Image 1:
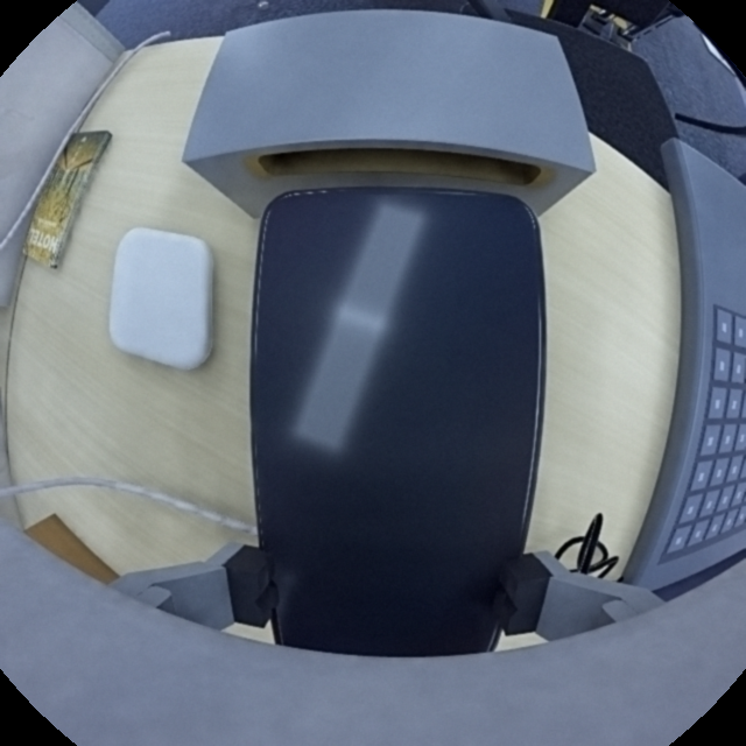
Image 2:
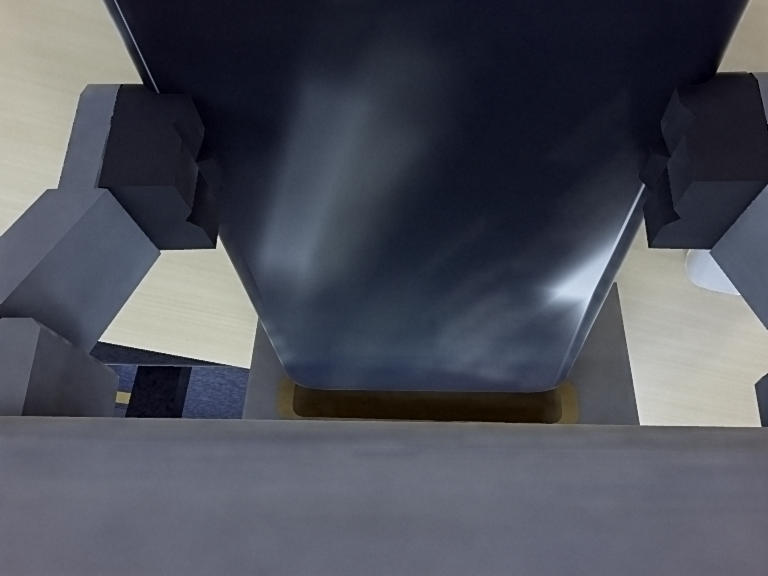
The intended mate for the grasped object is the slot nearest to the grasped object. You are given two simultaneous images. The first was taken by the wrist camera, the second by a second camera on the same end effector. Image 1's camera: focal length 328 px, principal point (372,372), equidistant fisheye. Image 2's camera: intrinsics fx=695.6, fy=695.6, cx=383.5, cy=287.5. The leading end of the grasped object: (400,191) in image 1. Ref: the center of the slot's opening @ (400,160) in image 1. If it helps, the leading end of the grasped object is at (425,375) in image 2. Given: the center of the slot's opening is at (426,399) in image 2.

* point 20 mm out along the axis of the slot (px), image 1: (398,230)
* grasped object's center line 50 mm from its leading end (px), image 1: (399,386)
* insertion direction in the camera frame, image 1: [0.04, -0.99, -0.10]
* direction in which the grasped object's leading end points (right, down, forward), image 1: [0.02, -1.00, -0.02]
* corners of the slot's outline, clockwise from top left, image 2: (295,375), (559,382), (563,424), (290,416)
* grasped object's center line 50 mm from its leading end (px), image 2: (424,288)
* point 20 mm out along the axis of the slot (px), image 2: (427,367)
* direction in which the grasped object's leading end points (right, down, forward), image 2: [0.06, 0.47, 0.88]
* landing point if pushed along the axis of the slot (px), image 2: (425,387)
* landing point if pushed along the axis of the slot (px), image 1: (401,167)
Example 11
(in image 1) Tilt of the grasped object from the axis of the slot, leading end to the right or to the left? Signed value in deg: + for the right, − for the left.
-2
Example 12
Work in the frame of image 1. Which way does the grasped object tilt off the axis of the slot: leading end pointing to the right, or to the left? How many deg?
left, 2°
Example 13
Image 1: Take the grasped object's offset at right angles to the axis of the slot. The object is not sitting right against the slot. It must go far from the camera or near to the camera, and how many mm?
Near to the camera, by 4 mm.
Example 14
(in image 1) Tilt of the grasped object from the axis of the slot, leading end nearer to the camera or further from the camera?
further
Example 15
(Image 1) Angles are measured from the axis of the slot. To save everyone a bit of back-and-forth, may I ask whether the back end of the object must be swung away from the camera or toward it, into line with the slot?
Away
